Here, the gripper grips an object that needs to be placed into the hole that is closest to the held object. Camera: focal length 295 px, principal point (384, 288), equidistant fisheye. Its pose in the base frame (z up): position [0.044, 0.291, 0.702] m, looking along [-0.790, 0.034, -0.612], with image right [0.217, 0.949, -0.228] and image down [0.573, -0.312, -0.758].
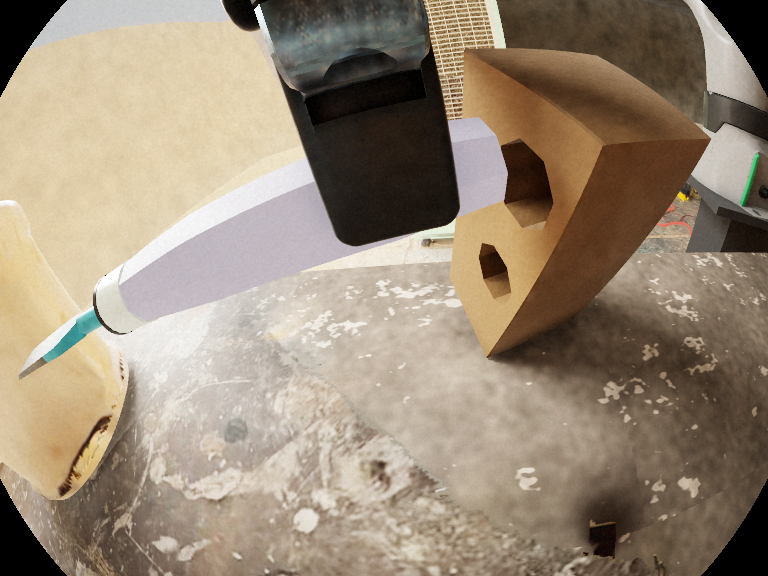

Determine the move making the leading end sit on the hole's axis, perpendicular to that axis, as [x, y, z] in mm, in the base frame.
[-2.4, 0.0, -9.3]
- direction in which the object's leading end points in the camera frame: [0.95, -0.30, -0.07]
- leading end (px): (486, 160)
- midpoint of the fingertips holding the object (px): (392, 201)
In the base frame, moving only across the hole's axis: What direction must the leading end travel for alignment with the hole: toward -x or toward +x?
-x
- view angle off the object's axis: 68.1 deg
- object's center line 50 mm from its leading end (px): (271, 228)
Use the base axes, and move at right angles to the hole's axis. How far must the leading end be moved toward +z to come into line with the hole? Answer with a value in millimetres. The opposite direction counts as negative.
-9.3
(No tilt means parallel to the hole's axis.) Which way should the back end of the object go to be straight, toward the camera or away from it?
Toward the camera, by 6.1°.
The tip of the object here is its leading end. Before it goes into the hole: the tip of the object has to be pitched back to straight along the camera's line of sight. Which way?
Away from the lens
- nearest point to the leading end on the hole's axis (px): (484, 194)
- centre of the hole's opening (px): (521, 185)
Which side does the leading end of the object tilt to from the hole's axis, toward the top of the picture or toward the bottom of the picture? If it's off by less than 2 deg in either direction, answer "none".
none
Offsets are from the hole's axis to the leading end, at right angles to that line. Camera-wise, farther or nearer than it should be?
Nearer
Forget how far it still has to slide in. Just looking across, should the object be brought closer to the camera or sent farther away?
farther away
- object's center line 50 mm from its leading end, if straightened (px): (262, 227)
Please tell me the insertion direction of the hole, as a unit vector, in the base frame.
[0.00, 1.00, 0.00]
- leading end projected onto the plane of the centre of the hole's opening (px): (526, 152)
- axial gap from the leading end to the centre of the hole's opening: 11.4 mm
